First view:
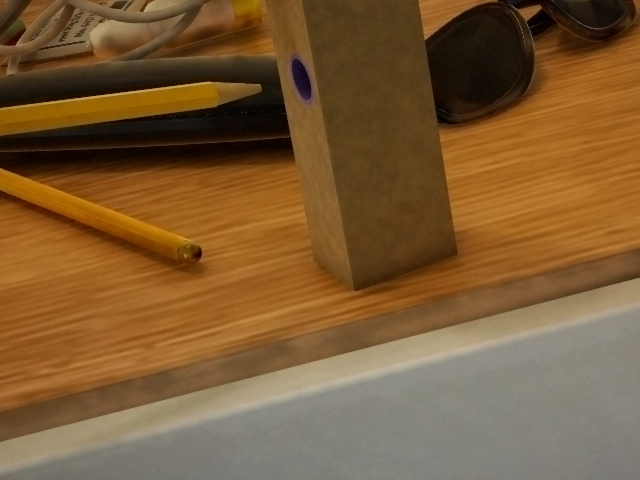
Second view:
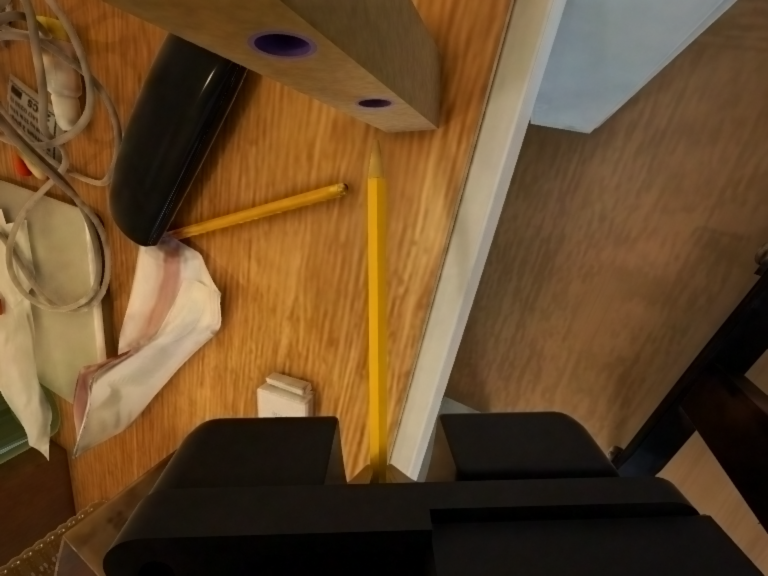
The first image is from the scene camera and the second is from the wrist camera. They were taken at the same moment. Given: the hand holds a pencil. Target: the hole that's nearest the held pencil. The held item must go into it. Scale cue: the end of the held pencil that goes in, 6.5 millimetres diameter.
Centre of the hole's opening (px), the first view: (301, 79)
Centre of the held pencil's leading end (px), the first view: (260, 88)
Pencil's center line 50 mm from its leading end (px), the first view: (93, 109)
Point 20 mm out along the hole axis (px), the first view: (237, 100)
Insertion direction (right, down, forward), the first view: [0.89, -0.31, 0.33]
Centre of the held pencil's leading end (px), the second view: (376, 140)
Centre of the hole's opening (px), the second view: (375, 103)
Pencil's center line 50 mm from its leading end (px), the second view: (377, 274)
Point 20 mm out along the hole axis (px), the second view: (376, 161)
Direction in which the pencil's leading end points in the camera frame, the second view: [-0.01, -1.00, -0.05]
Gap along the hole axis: 12.9 mm
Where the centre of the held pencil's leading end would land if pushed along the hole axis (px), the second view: (375, 102)
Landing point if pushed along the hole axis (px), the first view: (301, 74)
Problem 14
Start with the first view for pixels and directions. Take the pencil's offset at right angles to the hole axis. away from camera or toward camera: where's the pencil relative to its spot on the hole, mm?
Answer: toward camera, 1.4 mm
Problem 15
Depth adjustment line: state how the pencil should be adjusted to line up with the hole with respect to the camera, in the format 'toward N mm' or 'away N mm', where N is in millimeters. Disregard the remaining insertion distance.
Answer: away 1.4 mm
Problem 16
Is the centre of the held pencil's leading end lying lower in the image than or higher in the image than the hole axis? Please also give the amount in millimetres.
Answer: Higher, 1.2 mm
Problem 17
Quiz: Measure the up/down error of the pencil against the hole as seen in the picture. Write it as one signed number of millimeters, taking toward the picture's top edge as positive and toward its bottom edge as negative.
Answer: +1.2 mm
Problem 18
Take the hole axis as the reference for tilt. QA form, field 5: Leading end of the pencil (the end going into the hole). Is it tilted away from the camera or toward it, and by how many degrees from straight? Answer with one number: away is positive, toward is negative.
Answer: 7°
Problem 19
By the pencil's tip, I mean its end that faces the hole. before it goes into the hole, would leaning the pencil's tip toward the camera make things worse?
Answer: no
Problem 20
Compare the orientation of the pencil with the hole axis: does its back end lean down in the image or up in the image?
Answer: Up
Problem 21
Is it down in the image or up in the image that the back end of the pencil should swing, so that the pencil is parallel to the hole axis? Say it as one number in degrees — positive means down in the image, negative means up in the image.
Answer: 9
